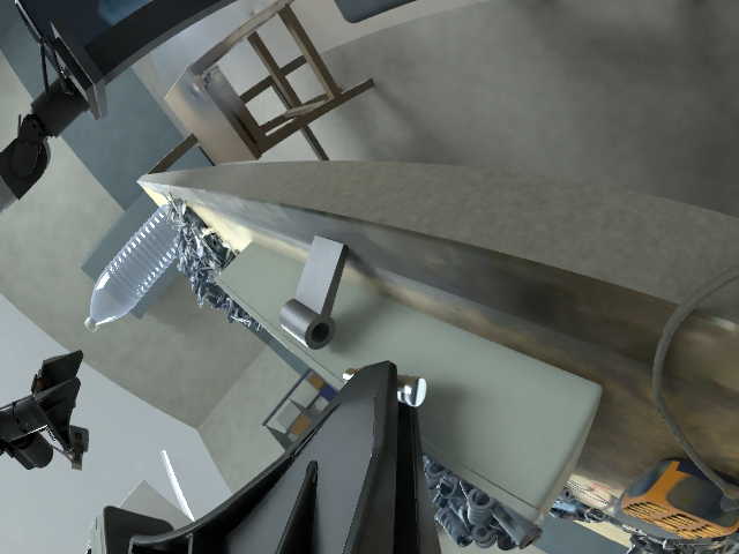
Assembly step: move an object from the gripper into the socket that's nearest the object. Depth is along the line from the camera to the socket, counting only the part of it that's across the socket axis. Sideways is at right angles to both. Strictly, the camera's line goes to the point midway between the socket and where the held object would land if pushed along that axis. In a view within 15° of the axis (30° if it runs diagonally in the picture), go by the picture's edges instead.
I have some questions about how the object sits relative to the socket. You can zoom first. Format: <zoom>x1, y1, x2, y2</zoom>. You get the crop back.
<zoom>250, 250, 480, 480</zoom>
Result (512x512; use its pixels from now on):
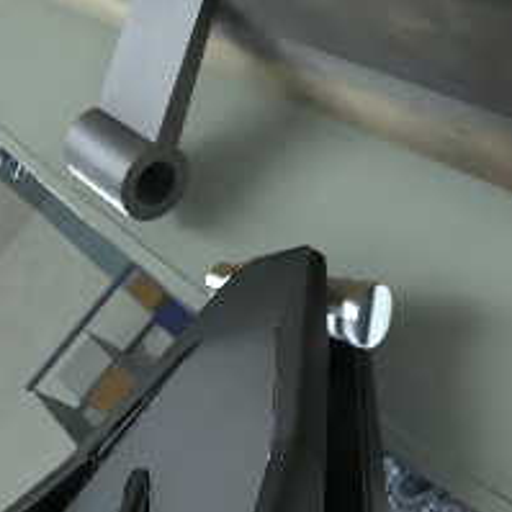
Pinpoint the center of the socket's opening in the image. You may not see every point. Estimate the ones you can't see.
[156, 183]
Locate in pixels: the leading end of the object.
[218, 282]
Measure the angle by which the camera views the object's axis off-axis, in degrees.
49°
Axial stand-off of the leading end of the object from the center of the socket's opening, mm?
26.8 mm
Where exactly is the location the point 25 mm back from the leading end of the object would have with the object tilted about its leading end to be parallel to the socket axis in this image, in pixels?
[343, 370]
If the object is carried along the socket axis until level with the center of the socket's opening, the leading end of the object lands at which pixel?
[118, 207]
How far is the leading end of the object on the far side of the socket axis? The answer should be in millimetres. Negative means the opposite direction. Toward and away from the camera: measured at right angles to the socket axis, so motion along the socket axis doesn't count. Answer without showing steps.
-4.0
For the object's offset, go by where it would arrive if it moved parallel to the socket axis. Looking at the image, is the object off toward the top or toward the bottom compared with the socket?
It's off toward the bottom of the image.
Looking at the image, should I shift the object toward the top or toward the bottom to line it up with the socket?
Shift it toward the top of the image.
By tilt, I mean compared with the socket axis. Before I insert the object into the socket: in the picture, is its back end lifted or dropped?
Lifted
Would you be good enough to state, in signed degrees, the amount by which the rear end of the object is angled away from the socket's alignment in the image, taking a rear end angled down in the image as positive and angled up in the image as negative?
-18°
